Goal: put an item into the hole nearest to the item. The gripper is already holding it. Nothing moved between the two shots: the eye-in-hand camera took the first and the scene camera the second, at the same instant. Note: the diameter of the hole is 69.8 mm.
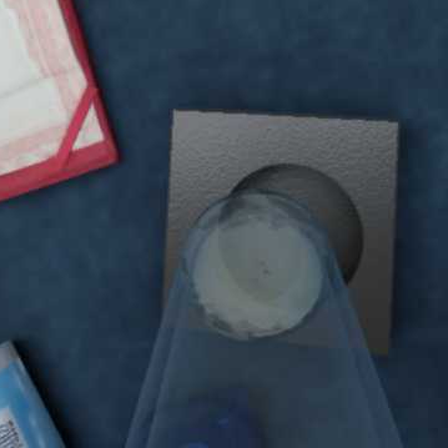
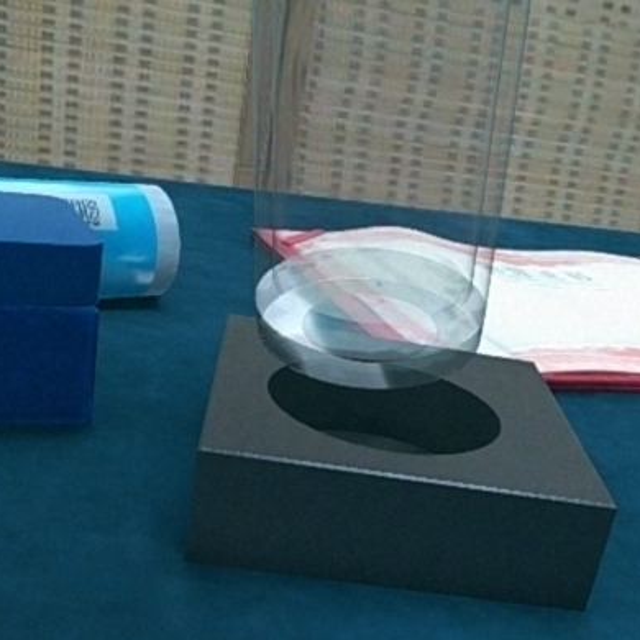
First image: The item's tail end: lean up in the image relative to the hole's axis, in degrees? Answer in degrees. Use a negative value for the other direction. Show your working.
Leading end at [257, 259]
50 mm back along its center line: [259, 314]
If it were straight, that would be at [232, 295]
The difference has a component of 18.6 px down in the image
At about 2.74 px/mm, that's 18.6 / 2.74 = 6.8 mm
Its tail end leans asin(6.8 / 50) = 8° that way, so its leading end points up in the image
Final answer: -8
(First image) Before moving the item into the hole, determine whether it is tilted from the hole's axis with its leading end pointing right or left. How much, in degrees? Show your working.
Leading end at [257, 259]
50 mm back along its center line: [259, 314]
If it were straight, that would be at [232, 295]
The difference has a component of 26.9 px right
At about 2.67 px/mm, that's 26.9 / 2.67 = 10.1 mm
Its tail end leans asin(10.1 / 50) = 12° that way, so its leading end points left
Final answer: left, 12°
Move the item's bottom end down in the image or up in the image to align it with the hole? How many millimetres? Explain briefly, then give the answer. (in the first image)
Leading end at [257, 259], hole at [288, 236]
Gap along the axis ≈ 17.8 mm
Pushed straight in, it lands at [263, 249]
Its miss has a component of 14.5 px down in the image
Scale that way ≈ 2.1 px/mm
Offset = 14.5 / 2.1 = 6.9 mm
Final answer: up, 6.9 mm
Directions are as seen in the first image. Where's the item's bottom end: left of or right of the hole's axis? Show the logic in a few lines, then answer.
Leading end at [257, 259], hole at [288, 236]
Gap along the axis ≈ 17.8 mm
Pushed straight in, it lands at [263, 249]
Its miss has a component of 24.8 px left
Scale that way ≈ 2.07 px/mm
Offset = 24.8 / 2.07 = 12.0 mm
Final answer: left
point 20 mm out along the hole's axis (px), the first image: [282, 246]
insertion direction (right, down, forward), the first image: [0.20, 0.02, 0.98]
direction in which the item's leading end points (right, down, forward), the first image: [0.00, -0.12, 0.99]
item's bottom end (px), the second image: [369, 328]
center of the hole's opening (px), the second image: [385, 402]
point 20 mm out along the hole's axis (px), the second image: [398, 338]
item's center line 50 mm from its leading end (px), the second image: [380, 165]
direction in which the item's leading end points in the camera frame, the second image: [-0.07, 0.79, 0.61]
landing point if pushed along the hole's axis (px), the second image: [358, 384]
